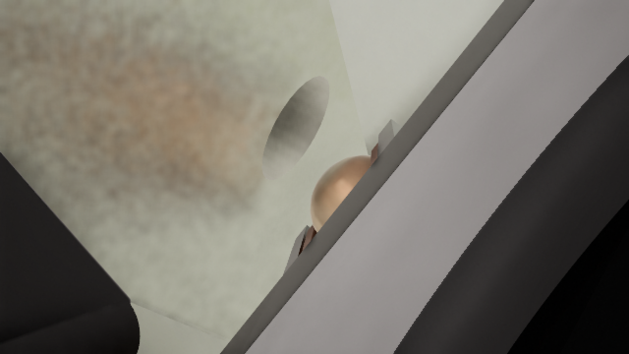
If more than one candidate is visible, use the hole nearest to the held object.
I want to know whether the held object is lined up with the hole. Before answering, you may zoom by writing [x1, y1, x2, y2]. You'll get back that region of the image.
[170, 20, 410, 260]
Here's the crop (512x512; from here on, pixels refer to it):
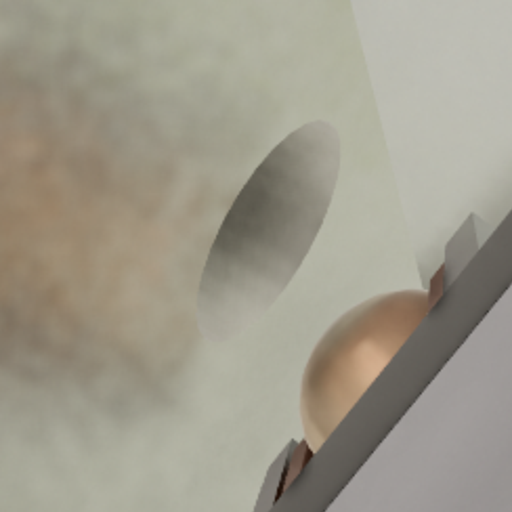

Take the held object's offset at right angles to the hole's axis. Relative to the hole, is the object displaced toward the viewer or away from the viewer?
Away from the viewer

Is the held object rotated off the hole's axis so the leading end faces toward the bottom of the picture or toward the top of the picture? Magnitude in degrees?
13 deg up

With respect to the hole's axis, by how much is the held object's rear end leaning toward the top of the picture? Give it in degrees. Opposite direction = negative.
-13
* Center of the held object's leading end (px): x=334, y=328
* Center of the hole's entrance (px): x=271, y=233
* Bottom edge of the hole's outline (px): x=209, y=342
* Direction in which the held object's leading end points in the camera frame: [-0.68, -0.66, 0.31]
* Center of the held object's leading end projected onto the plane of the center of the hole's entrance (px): x=268, y=289
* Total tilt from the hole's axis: 13 deg
